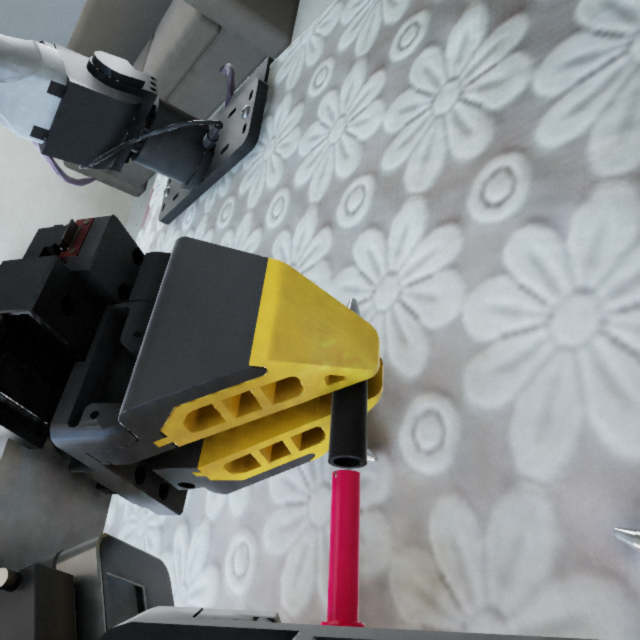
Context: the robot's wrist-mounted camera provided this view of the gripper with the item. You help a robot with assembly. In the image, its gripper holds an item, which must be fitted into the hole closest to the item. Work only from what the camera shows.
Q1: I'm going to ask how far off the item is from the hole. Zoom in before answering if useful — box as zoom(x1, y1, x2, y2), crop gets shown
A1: zoom(250, 390, 420, 560)
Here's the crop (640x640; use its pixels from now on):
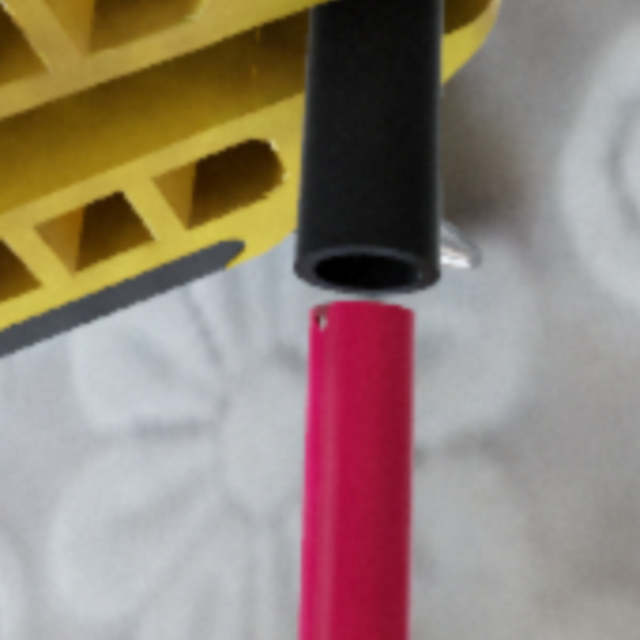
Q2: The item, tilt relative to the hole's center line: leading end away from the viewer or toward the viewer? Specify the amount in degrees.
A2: 7° toward
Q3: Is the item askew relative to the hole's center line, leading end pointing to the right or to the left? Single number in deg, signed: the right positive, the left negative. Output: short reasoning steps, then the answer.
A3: Leading end at (362, 312)
20 mm back along its center line: (355, 617)
If it were straight, that would be at (352, 612)
The difference has a component of 3.8 px to the right
At about 15.14 px/mm, that's 3.8 / 15.14 = 0.3 mm
Its rear end leans asin(0.3 / 20) = 1° that way, so its leading end points to the left
Answer: -1
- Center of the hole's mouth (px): (366, 272)
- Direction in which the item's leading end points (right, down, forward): [0.05, -0.89, 0.46]
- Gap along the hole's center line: 3.1 mm
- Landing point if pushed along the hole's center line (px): (364, 270)
